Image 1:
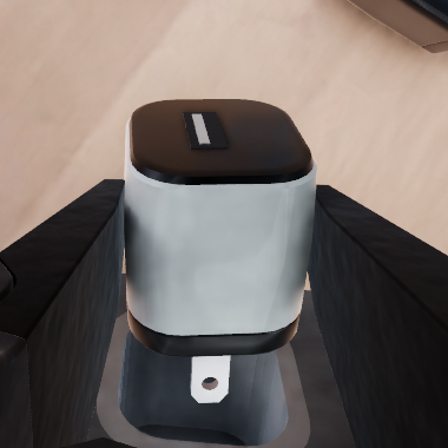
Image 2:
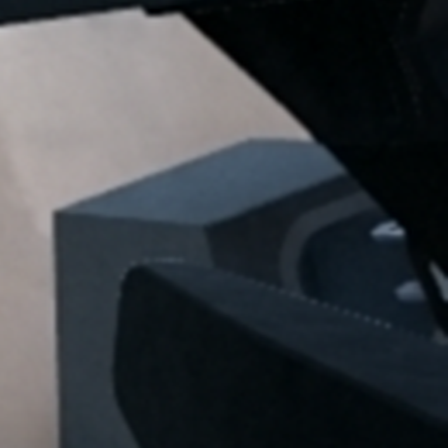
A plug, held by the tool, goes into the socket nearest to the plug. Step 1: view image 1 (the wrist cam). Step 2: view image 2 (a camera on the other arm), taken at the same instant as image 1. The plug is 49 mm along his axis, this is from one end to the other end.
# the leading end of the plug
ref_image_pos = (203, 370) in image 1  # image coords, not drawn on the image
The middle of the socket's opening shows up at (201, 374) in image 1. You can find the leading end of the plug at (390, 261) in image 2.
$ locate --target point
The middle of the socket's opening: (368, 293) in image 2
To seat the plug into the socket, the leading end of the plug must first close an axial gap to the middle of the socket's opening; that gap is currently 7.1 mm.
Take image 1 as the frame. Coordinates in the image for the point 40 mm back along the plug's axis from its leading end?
(214, 180)
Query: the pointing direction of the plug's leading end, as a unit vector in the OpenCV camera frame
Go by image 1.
[-0.02, 0.94, 0.34]
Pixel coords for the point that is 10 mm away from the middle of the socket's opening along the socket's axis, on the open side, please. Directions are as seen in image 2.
(410, 298)
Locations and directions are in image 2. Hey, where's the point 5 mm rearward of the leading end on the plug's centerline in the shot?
(412, 261)
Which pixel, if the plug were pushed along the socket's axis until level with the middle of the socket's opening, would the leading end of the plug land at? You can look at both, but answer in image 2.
(361, 258)
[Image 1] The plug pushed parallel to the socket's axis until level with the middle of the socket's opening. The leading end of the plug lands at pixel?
(199, 402)
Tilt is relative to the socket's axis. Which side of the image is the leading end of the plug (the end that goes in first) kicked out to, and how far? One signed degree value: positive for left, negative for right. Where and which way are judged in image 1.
-3°
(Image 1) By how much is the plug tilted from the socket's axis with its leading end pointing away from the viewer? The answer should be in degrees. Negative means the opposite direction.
5
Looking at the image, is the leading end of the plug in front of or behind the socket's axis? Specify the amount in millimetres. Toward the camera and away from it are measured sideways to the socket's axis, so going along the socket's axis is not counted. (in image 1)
in front, 7 mm
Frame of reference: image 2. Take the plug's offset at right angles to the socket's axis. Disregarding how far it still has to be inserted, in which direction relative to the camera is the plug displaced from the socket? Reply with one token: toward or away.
toward
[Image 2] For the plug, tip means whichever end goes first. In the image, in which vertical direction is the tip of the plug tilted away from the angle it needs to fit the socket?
Down
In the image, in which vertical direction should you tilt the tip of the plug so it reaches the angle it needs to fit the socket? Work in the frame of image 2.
Up
